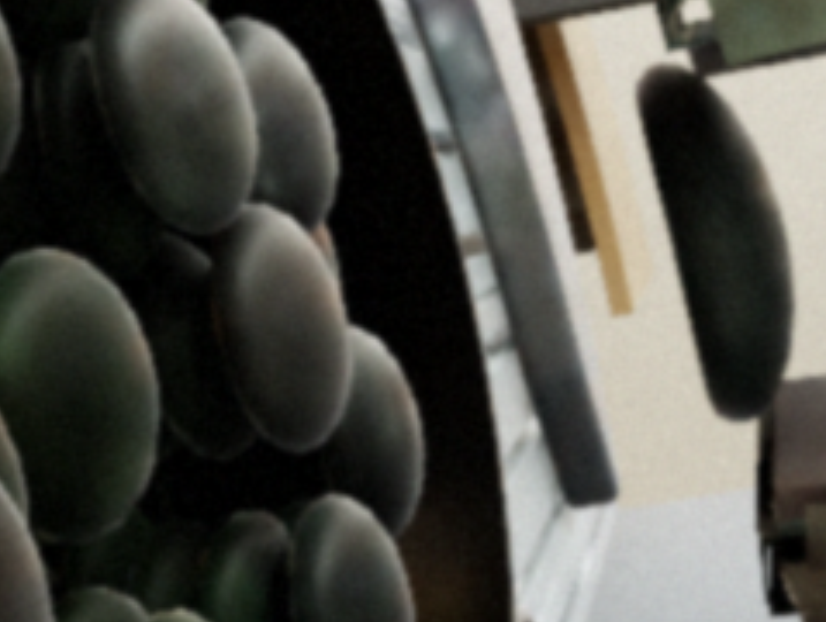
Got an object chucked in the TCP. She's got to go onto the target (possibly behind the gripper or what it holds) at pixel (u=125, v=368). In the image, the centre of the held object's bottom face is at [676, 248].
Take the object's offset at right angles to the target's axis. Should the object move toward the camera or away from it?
away
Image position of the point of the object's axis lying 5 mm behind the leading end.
[756, 230]
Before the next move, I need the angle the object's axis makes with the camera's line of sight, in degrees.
89°
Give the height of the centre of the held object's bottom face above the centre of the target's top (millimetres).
37.9 mm
